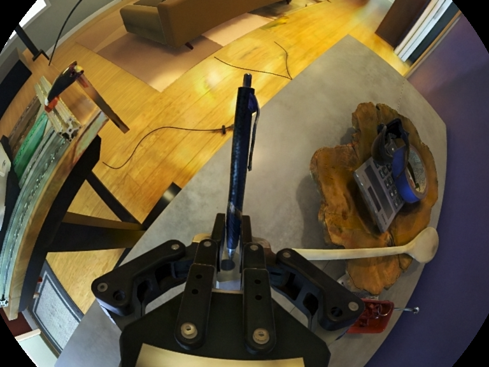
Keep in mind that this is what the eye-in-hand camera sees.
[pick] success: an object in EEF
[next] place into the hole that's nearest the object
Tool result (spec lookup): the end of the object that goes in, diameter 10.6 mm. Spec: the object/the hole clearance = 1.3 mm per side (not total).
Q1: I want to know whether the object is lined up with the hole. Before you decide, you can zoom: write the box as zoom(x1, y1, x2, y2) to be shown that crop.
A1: zoom(180, 190, 280, 290)
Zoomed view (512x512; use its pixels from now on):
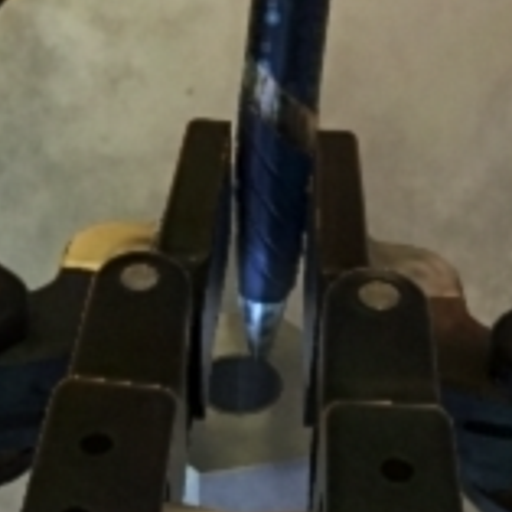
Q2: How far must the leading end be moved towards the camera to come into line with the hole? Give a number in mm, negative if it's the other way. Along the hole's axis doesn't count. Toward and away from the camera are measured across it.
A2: +5
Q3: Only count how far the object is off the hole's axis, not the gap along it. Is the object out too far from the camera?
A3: Yes
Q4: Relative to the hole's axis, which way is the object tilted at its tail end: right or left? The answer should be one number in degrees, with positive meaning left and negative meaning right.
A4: -1
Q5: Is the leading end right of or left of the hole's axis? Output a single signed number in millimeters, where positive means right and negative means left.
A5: +3
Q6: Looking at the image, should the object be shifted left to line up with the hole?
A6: Yes
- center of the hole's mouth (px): (237, 383)
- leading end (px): (259, 356)
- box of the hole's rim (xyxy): [197, 357, 277, 411]
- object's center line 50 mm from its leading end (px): (281, 96)
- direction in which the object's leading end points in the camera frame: [-0.10, 0.94, 0.32]
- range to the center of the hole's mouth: 16.6 cm
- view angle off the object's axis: 48°
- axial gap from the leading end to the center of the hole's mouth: 2 mm
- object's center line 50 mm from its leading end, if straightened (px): (276, 96)
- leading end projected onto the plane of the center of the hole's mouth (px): (259, 362)
